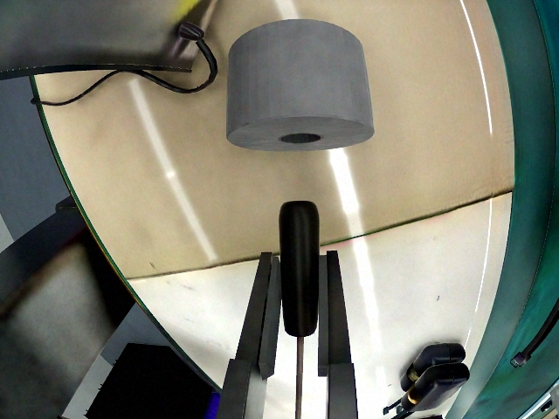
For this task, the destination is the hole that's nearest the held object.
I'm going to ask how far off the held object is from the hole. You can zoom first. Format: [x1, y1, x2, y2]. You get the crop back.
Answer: [170, 120, 430, 380]
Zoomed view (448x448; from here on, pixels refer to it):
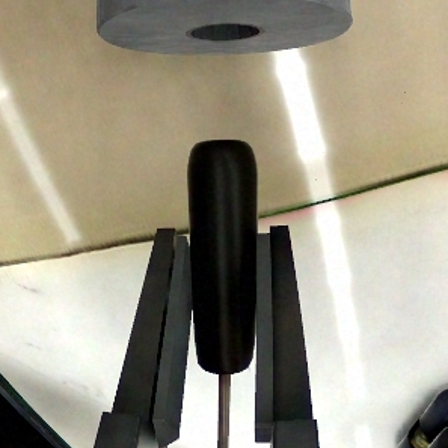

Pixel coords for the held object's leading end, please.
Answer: [221, 140]

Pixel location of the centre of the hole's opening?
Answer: [225, 32]

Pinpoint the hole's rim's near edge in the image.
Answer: [225, 24]

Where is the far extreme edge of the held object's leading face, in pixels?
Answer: [221, 142]

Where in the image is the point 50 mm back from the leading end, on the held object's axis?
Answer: [224, 354]

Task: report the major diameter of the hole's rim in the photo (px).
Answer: 70 px

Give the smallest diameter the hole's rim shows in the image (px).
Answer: 16 px

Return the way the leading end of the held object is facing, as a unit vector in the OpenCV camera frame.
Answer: [-0.02, -1.00, 0.04]

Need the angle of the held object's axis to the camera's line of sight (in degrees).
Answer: 86°

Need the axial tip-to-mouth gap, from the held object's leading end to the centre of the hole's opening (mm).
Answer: 25.7 mm

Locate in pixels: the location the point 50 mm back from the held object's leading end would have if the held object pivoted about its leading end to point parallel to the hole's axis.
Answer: [225, 347]

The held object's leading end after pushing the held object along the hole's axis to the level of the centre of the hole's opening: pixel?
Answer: [217, 28]

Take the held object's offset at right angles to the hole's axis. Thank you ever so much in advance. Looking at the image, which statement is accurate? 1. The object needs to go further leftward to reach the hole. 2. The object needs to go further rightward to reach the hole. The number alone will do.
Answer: 2

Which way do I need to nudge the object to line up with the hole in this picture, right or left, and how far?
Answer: Right, 1.8 mm

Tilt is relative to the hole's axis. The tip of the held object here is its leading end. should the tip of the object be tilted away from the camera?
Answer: no

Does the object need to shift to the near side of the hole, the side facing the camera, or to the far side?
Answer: far

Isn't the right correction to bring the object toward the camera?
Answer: No

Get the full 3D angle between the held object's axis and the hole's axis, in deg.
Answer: 5°
